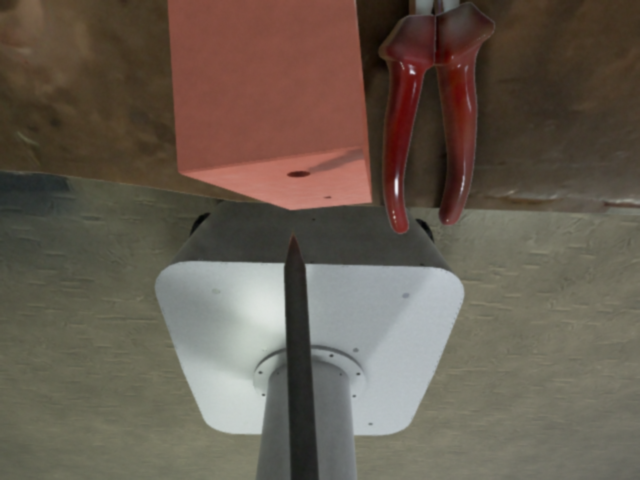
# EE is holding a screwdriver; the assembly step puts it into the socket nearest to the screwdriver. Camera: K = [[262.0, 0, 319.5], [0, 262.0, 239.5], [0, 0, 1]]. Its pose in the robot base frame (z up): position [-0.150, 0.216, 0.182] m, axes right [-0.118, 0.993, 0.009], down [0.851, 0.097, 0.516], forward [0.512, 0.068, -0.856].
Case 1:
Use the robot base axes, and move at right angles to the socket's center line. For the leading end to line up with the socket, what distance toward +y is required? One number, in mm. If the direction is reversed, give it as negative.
3
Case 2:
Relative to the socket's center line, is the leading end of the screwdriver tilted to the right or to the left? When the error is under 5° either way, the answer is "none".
none
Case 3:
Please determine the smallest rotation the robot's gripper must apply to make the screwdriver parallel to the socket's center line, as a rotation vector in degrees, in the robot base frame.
[-3, 22, -2]
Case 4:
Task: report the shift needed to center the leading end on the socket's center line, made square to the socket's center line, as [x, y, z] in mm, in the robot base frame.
[0.0, 2.7, -0.8]
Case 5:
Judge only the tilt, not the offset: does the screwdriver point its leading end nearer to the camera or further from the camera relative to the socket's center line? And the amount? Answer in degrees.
further, 22°
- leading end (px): (292,227)
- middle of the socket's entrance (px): (298,174)
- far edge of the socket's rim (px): (298,177)
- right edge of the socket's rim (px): (310,173)
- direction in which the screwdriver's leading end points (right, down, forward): [-0.09, -0.92, 0.38]
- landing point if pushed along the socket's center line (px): (289,174)
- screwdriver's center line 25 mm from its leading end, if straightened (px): (298,314)
